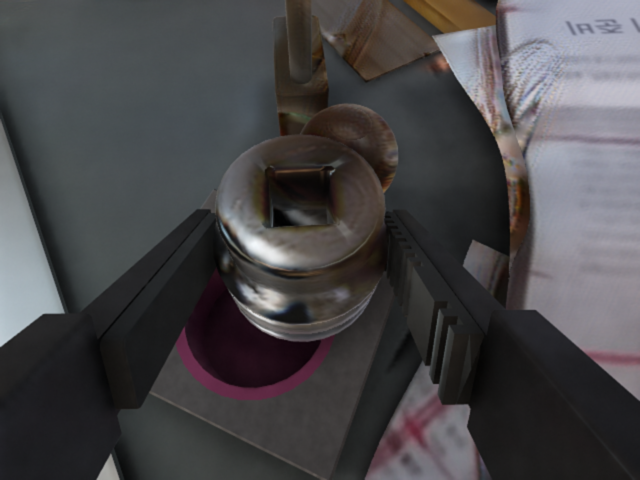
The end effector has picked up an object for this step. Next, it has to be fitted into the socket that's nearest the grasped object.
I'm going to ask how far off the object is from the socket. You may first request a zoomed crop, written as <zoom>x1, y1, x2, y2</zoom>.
<zoom>130, 100, 510, 480</zoom>
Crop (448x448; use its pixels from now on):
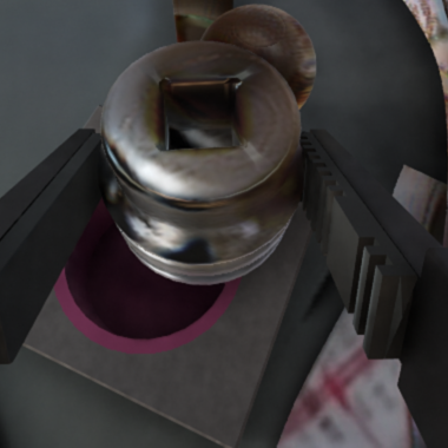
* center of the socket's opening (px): [149, 249]
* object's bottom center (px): [203, 198]
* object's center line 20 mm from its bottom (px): [202, 161]
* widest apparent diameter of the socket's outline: 172 px
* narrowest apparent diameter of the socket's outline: 159 px
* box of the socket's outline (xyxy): [64, 174, 232, 338]
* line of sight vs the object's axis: 22.9 degrees
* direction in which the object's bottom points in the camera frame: [-0.03, 0.46, 0.89]
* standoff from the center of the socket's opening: 1.29 cm
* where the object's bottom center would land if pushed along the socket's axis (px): [204, 216]
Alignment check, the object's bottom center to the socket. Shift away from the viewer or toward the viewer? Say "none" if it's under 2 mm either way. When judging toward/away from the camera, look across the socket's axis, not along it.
toward
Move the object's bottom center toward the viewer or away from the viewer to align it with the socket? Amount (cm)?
toward, 0.50 cm
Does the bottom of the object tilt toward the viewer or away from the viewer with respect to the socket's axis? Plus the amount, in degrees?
toward, 0.3 degrees
